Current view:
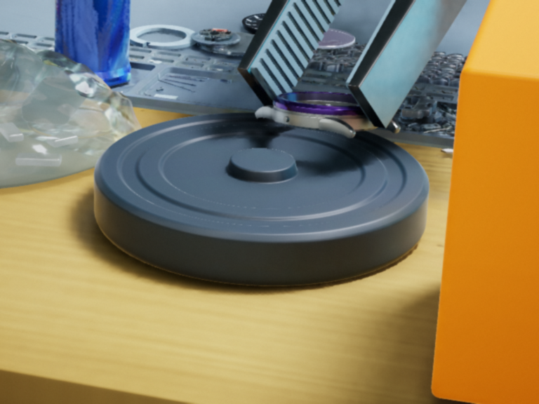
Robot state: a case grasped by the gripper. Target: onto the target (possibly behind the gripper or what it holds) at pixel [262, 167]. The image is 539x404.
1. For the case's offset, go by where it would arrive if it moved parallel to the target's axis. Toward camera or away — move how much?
26.7 mm toward the camera.
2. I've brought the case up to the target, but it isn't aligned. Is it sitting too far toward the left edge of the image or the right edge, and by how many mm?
The right edge, 21.5 mm
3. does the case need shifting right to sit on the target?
no
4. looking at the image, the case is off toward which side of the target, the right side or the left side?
the right side
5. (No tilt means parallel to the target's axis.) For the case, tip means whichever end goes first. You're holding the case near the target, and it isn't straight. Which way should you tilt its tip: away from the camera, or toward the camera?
away
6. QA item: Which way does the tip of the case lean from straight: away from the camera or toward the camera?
The tip leans 11.3° toward the camera.
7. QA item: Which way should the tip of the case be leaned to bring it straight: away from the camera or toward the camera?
The tip should be leaned 11.3° away from the camera.
